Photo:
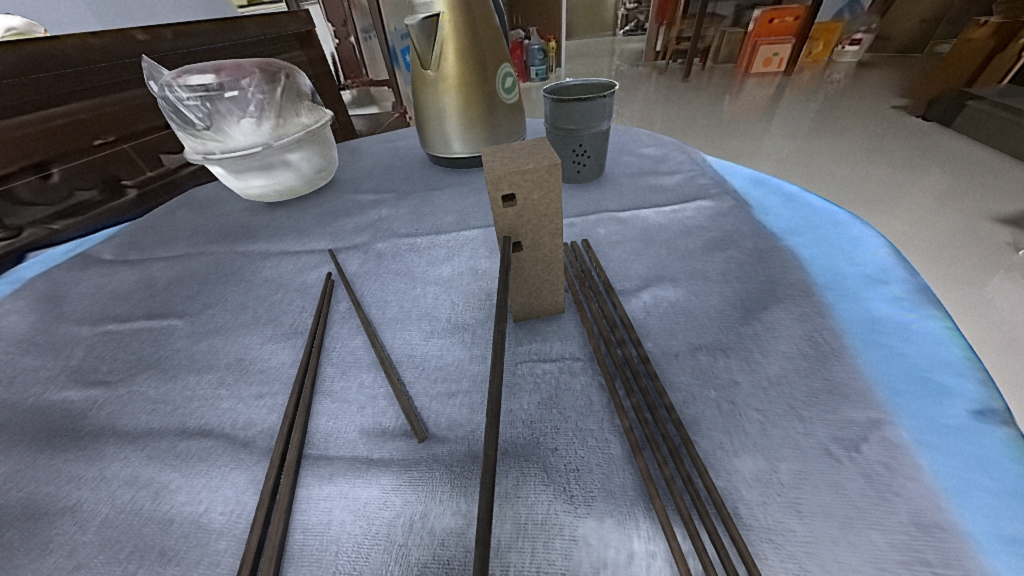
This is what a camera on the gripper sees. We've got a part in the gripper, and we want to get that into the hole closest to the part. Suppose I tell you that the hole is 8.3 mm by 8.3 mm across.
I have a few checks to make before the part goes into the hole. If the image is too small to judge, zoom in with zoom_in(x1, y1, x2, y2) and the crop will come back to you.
zoom_in(460, 200, 560, 300)
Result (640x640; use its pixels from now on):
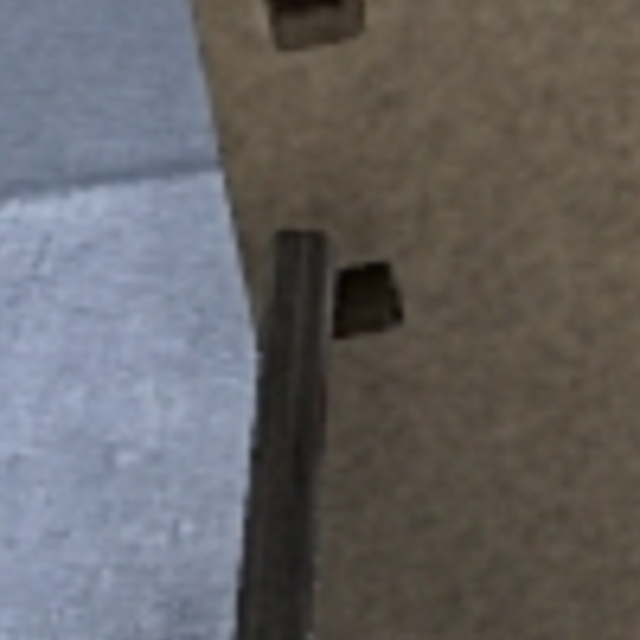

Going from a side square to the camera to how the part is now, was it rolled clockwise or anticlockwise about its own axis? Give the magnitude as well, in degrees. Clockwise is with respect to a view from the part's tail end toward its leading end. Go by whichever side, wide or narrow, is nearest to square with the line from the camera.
Hard to tell from this view: probably between 17° clockwise and 12° anticlockwise. I'd look again from closer, or from another side.

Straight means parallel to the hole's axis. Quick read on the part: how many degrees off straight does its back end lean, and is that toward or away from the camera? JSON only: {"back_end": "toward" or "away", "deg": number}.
{"back_end": "away", "deg": 11}

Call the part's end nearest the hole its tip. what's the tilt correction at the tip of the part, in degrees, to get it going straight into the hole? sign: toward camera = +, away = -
-11°

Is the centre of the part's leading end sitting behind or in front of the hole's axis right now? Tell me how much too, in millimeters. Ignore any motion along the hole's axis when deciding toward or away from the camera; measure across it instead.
10.0 mm in front

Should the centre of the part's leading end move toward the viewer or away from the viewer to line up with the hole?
Away

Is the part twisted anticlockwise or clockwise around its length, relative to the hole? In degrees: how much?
Unclear from this view: somewhere between 15° clockwise and 14° anticlockwise. A closer look or another angle would help.

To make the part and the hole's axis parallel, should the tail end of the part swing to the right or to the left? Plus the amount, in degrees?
13° right

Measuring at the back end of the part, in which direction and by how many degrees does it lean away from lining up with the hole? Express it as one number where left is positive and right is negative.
+13°

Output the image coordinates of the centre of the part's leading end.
(303, 244)

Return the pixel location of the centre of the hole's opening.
(358, 301)

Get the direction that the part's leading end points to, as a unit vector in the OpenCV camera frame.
[0.05, -0.83, 0.56]

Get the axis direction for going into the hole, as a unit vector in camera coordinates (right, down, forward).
[-0.13, -0.67, 0.73]

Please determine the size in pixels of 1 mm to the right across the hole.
10.3

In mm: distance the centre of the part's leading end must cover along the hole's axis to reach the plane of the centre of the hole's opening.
3.1 mm

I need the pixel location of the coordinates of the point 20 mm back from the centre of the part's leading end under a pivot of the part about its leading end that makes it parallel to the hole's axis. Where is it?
(332, 374)

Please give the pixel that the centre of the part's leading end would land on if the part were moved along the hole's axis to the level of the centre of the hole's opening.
(299, 225)

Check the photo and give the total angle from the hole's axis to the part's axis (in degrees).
17
